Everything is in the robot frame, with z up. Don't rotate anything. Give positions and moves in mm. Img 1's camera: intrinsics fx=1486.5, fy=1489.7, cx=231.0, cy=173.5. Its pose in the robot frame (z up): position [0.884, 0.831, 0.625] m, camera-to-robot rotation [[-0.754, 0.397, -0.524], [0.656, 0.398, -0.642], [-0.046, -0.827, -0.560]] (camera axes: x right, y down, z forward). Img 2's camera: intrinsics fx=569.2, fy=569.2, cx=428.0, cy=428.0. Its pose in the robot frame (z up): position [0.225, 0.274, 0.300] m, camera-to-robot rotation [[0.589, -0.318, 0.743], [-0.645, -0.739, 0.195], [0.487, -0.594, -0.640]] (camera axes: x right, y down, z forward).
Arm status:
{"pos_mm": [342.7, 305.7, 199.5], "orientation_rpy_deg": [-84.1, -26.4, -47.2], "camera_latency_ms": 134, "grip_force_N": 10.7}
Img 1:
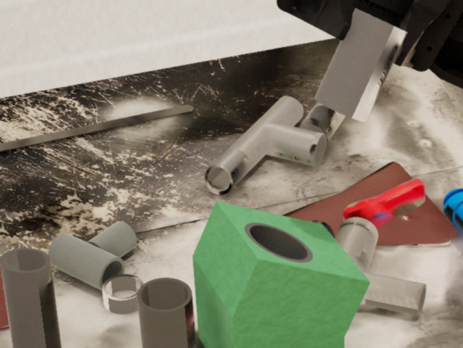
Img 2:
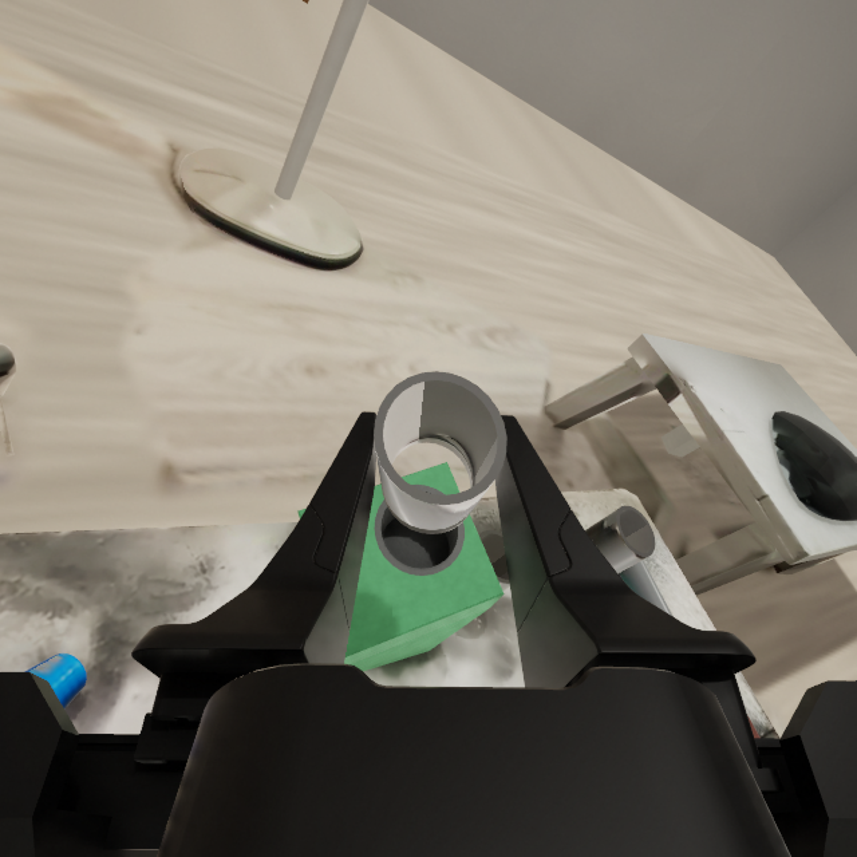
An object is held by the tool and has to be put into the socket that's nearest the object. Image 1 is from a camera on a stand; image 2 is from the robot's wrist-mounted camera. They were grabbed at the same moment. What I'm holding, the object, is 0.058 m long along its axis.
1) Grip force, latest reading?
10.7 N

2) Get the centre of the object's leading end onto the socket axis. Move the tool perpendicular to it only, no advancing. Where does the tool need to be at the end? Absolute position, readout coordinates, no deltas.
[351.3, 311.7, 203.3]
